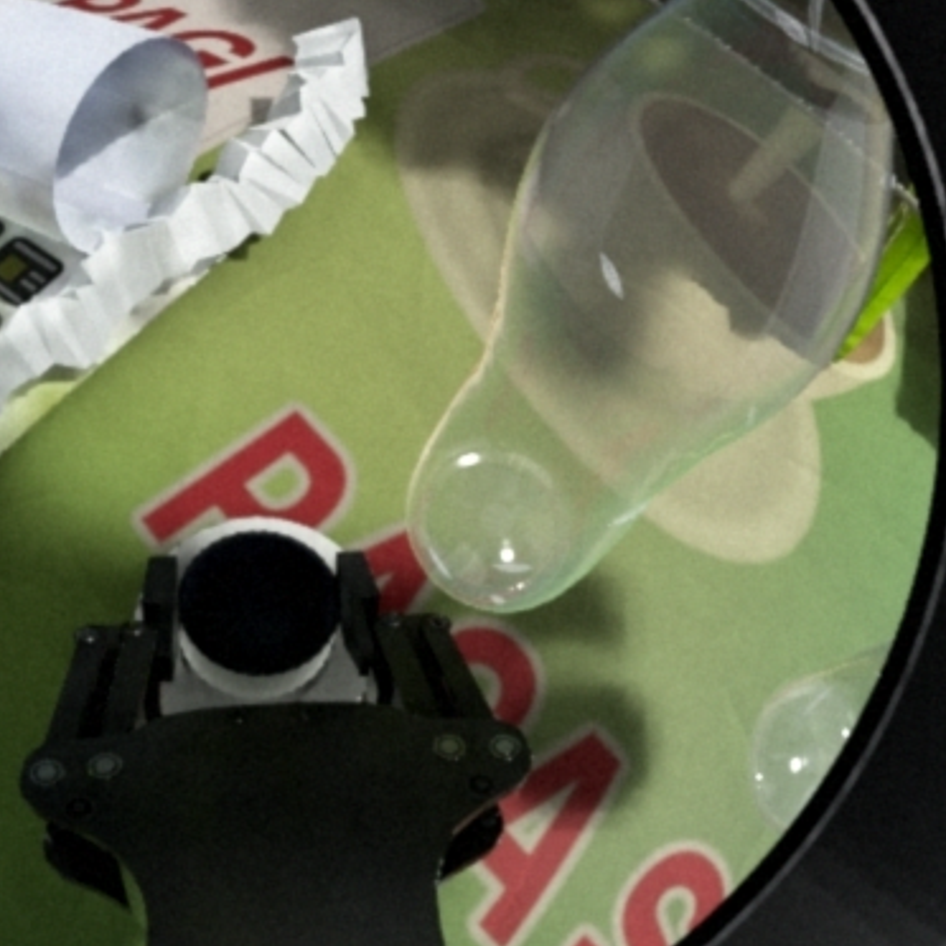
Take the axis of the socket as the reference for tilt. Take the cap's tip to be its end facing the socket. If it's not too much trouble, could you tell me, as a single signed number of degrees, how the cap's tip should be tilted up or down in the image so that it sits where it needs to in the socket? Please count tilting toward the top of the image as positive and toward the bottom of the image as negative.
+11°
